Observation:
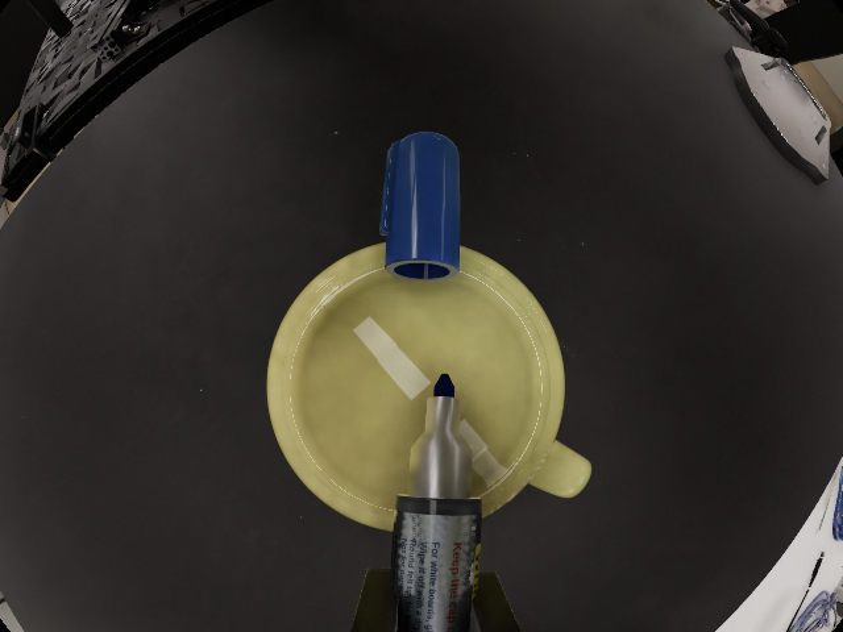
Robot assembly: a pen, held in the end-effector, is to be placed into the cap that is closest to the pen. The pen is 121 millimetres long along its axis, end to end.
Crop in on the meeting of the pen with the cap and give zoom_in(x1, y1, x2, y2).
zoom_in(290, 130, 640, 480)
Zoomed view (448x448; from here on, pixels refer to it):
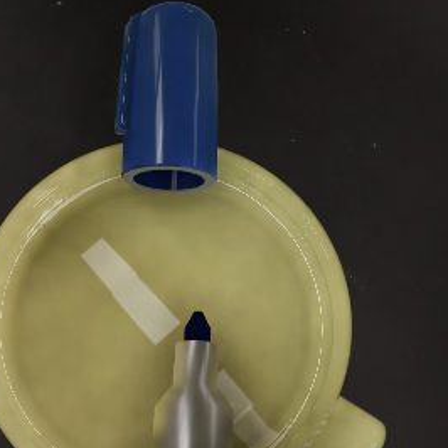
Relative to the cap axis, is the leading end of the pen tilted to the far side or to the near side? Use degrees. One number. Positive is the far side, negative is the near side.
18
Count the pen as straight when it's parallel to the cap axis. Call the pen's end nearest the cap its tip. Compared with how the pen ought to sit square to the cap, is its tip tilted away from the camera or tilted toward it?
Away from the camera
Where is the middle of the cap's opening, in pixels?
(168,180)
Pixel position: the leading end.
(198,310)
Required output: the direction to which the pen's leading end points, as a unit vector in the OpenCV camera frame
[0.06, -0.89, 0.45]
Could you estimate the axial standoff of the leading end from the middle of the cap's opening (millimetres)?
23
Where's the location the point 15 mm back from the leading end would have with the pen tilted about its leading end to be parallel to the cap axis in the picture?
(195,394)
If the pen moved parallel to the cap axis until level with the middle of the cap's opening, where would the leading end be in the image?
(201,181)
